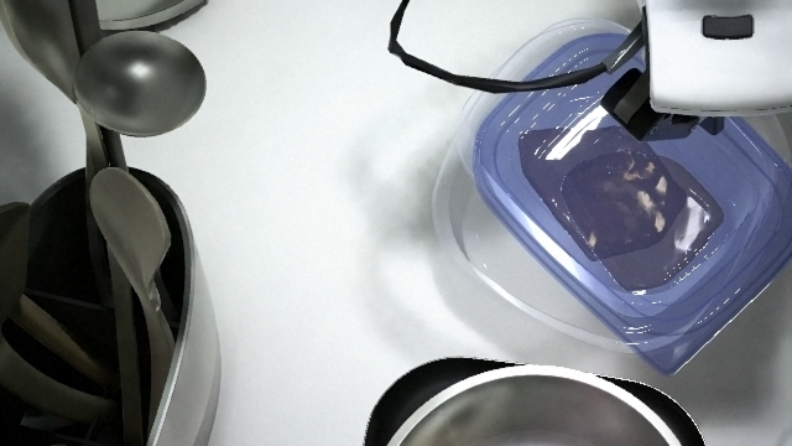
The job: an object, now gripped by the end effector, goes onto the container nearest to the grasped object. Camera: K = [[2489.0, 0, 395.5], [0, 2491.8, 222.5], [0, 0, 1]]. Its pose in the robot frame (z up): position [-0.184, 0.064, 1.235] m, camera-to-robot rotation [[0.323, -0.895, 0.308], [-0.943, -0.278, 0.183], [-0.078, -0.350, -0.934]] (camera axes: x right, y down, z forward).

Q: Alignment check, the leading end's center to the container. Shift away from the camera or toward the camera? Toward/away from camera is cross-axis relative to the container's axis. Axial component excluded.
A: away

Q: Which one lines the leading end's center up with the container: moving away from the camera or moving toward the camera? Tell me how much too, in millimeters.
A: away, 21 mm

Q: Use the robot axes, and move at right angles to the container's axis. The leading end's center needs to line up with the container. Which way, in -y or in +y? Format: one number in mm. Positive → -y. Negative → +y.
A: -17

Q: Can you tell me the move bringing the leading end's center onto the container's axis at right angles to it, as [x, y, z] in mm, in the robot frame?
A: [16.7, 17.5, 0.0]

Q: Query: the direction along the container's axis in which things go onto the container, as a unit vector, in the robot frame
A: [0.00, 0.00, -1.00]

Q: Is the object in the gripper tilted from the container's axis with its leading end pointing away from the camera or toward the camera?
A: away

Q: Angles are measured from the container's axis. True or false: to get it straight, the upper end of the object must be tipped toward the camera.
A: False

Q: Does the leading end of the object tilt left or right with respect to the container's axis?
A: right
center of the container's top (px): (612, 158)
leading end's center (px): (636, 186)
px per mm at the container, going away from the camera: 1.9
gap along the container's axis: 16 mm
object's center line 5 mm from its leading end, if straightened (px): (636, 182)
